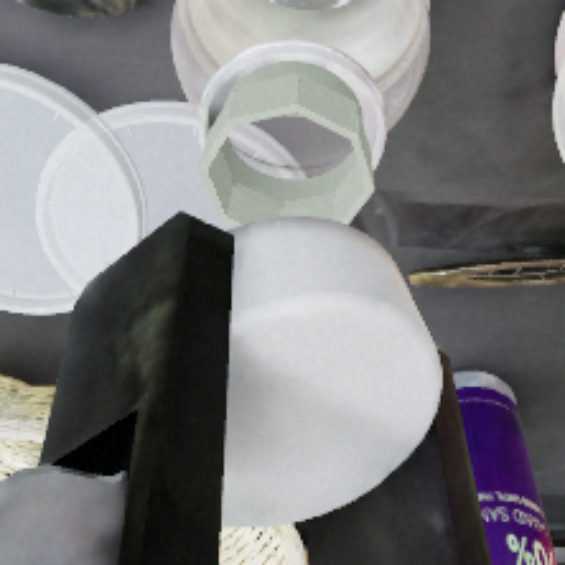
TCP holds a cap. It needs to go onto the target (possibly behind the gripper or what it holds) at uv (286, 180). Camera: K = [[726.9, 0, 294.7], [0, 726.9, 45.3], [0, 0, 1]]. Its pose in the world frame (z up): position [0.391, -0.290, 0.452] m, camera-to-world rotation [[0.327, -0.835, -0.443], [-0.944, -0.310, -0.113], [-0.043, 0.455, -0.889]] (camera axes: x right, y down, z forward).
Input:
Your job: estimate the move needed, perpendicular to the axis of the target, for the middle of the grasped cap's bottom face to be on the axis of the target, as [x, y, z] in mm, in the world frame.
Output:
[-1.6, -0.4, 0.0]
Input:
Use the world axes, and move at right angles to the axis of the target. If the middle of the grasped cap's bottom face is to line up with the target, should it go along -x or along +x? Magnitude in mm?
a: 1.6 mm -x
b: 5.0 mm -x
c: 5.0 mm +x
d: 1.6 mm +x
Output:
a
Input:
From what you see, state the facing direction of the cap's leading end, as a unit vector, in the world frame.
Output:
[-0.14, 0.25, -0.96]
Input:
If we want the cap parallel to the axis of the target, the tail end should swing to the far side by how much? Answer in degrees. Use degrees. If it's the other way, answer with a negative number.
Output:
4
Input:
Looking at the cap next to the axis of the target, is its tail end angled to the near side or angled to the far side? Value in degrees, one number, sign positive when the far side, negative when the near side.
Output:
-4
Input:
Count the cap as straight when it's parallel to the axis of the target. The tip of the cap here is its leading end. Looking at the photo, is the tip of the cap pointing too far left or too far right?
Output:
It's pointing too far left.
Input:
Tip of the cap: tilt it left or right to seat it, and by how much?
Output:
Right by 16°
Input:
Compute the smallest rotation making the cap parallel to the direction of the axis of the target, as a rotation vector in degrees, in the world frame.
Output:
[-14, -8, 0]
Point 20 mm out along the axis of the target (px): (278, 268)
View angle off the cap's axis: 47°
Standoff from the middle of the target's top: 32.1 mm
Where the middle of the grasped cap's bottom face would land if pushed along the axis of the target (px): (286, 171)
